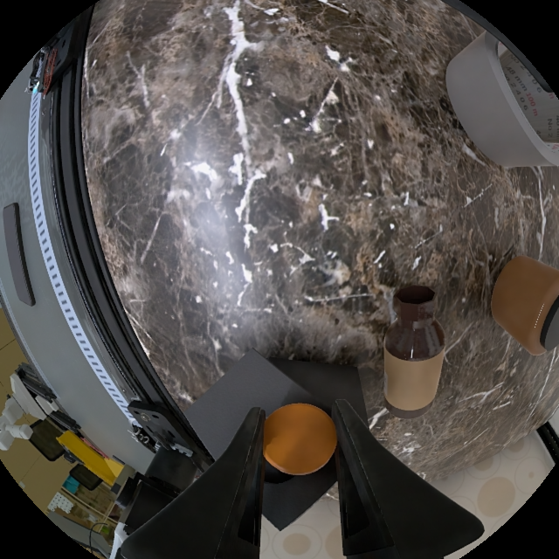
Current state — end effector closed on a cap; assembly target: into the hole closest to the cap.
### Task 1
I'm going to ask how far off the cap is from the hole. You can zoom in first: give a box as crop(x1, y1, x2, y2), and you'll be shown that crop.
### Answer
crop(160, 299, 420, 559)
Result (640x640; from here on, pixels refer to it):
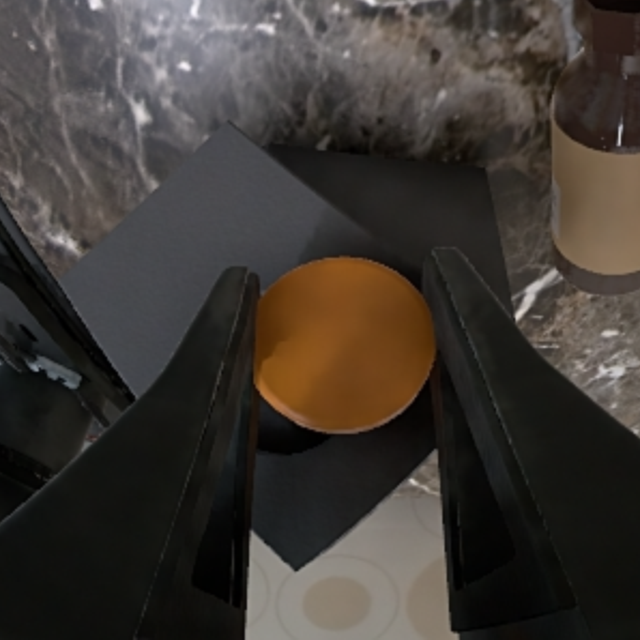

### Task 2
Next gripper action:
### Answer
Tilt the cap's tail end 8° down in the image and 9° away from the camera, pivoting on its leading end. Move the cap 8.1 mm down in the image and 13.1 mm away from the camera. Then slide it straight in.
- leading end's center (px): (342, 353)
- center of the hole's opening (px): (273, 371)
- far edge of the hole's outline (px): (197, 340)
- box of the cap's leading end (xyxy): [256, 278, 429, 433]
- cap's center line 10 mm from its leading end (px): (340, 343)
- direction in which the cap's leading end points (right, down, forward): [0.11, 0.79, 0.61]
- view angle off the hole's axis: 21°
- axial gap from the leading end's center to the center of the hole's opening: 3.6 mm
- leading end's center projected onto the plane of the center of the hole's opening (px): (347, 355)
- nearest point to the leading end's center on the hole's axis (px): (267, 369)
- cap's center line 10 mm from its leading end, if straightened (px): (329, 347)
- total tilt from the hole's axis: 12°
